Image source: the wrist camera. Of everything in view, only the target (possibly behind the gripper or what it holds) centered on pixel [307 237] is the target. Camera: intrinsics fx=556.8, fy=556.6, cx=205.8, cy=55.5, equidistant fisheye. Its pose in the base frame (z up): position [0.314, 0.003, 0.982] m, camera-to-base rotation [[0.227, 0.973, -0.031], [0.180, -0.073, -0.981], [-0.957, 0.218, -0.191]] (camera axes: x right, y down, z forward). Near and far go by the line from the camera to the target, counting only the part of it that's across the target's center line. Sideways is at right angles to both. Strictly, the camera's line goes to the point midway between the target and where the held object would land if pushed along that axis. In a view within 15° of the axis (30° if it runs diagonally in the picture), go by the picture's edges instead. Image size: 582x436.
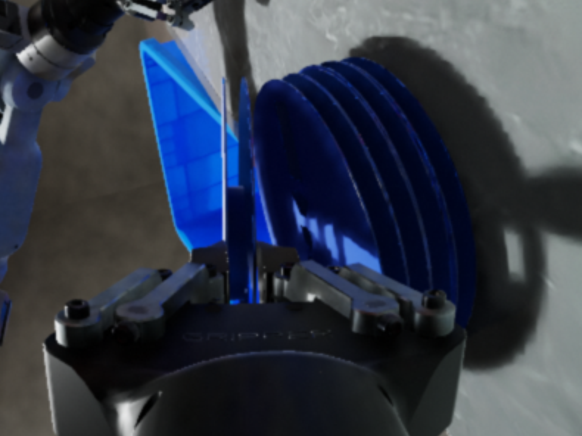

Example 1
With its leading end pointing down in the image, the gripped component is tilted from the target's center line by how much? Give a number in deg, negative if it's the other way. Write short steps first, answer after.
Leading end at (245, 243)
10 mm back along its center line: (227, 243)
If it were straight, that would be at (227, 248)
The difference has a component of 5.0 px up in the image
At about 1.85 px/mm, that's 5.0 / 1.85 = 2.7 mm
Its tail end leans asin(2.7 / 10) = 16° that way, so its leading end points down in the image
Answer: 16
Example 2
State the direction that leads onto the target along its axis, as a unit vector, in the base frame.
[0.00, 0.00, -1.00]
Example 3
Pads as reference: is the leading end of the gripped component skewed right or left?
right
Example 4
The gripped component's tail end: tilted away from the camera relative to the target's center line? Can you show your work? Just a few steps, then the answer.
If it were straight, the gripped component would be seen about 80° from end-on
It's seen about 87° from end-on
Its tail end leans 87 - 80 = 7° away from the camera, so its leading end points toward the camera
Answer: yes
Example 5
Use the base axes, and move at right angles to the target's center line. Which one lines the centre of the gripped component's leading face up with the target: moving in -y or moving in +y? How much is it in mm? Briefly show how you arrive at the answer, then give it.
Move down in the image ≈ 7.0 mm, along [0.95, 0.32, 0.00]
Move away from the camera ≈ 1.5 mm, along [0.32, -0.95, 0.00]
y: 7.0 × 0.32 + 1.5 × -0.95 = 0.8 mm
Answer: +y, 0.8 mm
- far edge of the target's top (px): (273, 246)
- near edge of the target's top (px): (367, 219)
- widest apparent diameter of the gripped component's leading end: 333 px
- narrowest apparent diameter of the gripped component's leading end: 17 px
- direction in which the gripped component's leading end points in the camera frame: [1.00, -0.01, -0.02]
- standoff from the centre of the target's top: 34.0 mm
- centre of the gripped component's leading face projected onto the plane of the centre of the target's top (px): (304, 225)
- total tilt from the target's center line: 17°
